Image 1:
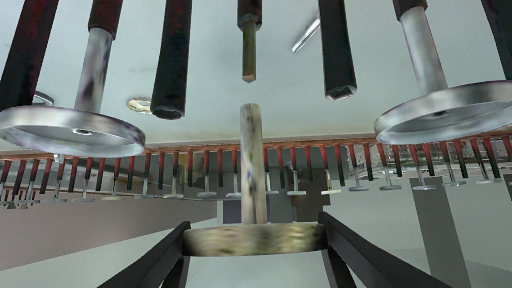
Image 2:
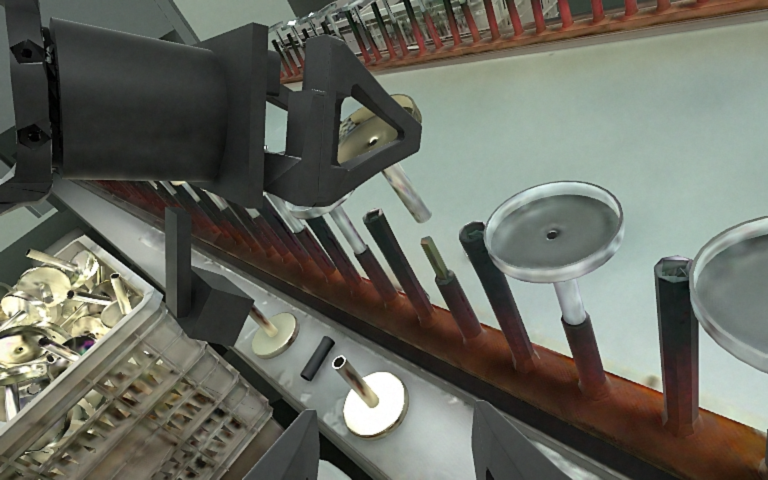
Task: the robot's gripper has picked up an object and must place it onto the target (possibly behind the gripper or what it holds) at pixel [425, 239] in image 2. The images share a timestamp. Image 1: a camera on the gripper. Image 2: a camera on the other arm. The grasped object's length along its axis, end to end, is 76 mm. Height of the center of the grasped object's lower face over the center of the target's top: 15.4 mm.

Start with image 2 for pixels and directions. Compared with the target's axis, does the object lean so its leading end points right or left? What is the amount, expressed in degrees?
right, 6 degrees
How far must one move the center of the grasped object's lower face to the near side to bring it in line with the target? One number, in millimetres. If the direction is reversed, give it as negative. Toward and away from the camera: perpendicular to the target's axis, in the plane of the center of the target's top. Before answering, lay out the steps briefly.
Image 2: leading end at (423, 216), target at (425, 239)
Image 1: leading end at (250, 109), target at (249, 79)
Let g be the gap along the axis, d the offset away from image 2's camera, and s the offset to the right in image 2
s ≈ 6.1 mm
In image 2 it looks 14.7 mm out along the axis: 0.8 g + 0.6 d - 0.01 s = 14.7
In image 1 it looks 0.1 mm across the axis (right is positive): 0.85 d - 0.53 s = 0.1
Solving: g = 15.5 mm, d = 3.9 mm
=> 3.9
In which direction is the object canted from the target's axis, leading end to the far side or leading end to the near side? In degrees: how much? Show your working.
Leading end at (423, 216)
50 mm back along its center line: (387, 163)
If it were straight, that would be at (394, 156)
The difference has a component of 2.4 px to the near side
At about 0.71 px/mm, that's 2.4 / 0.71 = 3.4 mm
Its rear end leans asin(3.4 / 50) = 4° that way, so its leading end points to the far side
=> far side, 4 degrees
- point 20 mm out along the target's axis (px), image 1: (250, 110)
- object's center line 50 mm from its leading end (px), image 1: (253, 193)
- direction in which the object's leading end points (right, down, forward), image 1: [-0.04, -0.92, 0.40]
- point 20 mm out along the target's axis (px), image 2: (414, 218)
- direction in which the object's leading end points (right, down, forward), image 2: [0.50, 0.62, 0.60]
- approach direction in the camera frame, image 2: [0.42, 0.71, 0.57]
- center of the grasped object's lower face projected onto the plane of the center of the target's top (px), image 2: (431, 232)
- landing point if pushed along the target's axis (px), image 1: (249, 86)
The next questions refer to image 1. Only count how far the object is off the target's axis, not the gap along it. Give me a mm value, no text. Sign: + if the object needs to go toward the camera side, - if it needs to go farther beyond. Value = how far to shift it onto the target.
7.4
